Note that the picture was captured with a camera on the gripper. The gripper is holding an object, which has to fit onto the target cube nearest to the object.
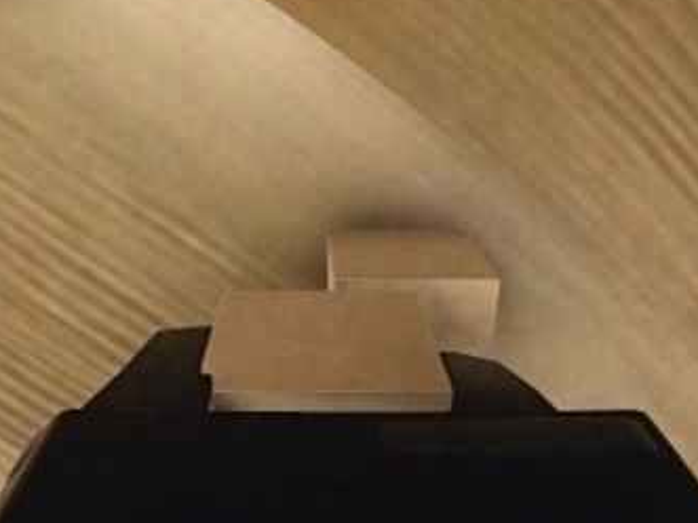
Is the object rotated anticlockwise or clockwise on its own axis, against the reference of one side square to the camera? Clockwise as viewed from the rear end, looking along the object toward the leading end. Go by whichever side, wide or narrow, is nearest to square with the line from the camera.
clockwise
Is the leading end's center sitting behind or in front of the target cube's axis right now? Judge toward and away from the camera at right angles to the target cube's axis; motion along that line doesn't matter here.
in front
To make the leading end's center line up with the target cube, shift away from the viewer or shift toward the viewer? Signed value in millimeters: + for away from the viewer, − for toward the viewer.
6.4
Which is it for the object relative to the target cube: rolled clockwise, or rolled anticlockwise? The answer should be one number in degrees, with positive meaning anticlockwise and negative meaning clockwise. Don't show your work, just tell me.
-1
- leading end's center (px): (319, 373)
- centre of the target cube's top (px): (414, 354)
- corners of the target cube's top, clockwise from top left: (333, 279), (501, 278), (483, 419), (333, 424)
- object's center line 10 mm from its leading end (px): (320, 408)
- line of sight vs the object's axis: 30°
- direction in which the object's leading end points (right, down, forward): [-0.01, -0.50, 0.86]
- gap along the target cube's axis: 11.5 mm
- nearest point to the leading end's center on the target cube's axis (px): (425, 388)
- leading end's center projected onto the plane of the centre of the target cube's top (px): (317, 339)
